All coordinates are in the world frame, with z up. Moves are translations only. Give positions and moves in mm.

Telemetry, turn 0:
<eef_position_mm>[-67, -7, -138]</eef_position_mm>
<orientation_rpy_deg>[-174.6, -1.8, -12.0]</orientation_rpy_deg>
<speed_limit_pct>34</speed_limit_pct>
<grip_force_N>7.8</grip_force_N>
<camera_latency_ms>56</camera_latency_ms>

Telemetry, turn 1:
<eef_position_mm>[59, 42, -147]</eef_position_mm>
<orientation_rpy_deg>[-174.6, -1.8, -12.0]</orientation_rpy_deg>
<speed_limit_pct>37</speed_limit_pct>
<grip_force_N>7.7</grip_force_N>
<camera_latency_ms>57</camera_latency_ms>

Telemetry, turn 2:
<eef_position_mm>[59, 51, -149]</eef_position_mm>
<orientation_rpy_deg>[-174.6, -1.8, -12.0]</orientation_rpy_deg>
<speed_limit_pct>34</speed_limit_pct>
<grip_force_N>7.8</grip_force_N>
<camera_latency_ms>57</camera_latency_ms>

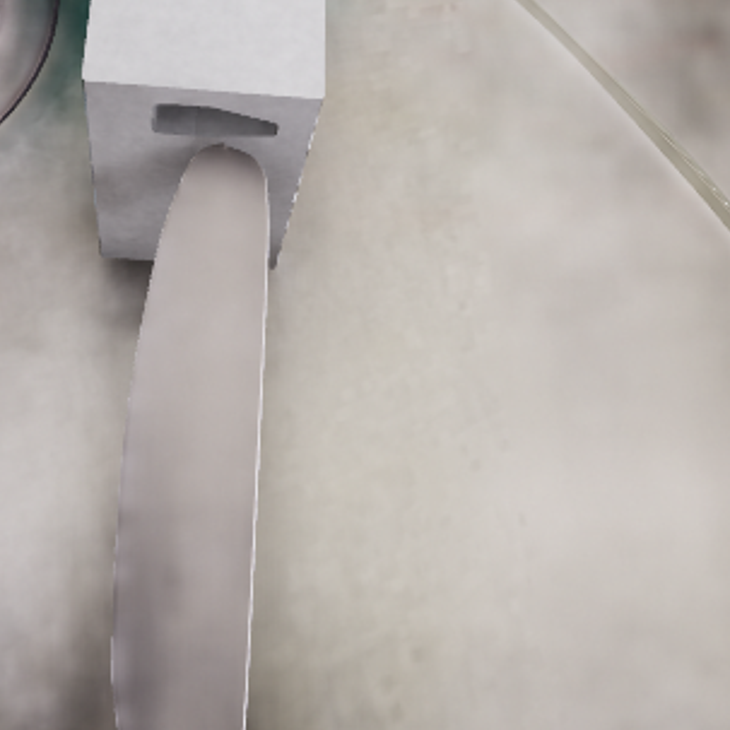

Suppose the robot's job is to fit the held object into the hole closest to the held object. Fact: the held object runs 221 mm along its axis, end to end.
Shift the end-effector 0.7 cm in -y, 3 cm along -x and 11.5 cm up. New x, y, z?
[29, 44, -34]

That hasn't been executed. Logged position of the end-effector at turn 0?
[-67, -7, -138]

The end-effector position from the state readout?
[59, 51, -149]
